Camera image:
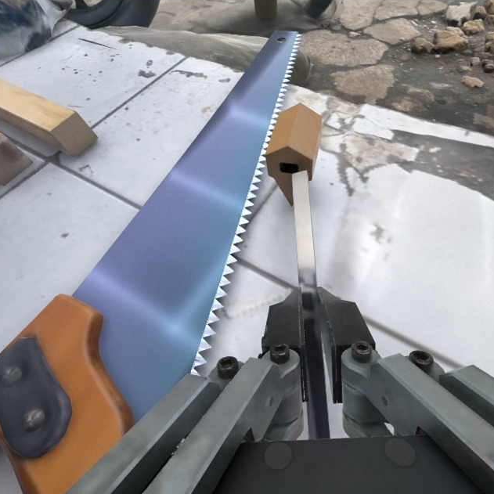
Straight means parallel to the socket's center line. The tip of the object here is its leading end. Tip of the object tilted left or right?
Left
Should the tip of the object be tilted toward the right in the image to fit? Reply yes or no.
yes
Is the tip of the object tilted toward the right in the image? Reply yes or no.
no
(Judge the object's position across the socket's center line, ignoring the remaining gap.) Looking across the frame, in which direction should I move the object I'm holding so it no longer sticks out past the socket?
To the left.
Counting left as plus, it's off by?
-7.7 mm
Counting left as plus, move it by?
7.7 mm
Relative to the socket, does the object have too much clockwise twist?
No.
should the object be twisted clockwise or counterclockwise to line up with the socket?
clockwise
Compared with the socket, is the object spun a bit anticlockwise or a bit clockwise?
anticlockwise
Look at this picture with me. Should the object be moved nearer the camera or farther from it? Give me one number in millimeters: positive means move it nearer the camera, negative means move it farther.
-2.3 mm
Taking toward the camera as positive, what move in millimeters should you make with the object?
-2.3 mm
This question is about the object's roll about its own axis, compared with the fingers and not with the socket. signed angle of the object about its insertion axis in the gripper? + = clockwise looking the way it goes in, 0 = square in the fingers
-8°
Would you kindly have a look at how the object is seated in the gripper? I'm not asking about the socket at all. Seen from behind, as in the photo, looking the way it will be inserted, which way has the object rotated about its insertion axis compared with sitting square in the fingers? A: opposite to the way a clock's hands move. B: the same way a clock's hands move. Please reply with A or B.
A
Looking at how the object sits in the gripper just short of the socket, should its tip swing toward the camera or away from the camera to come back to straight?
Its tip should swing 2° away from the camera.
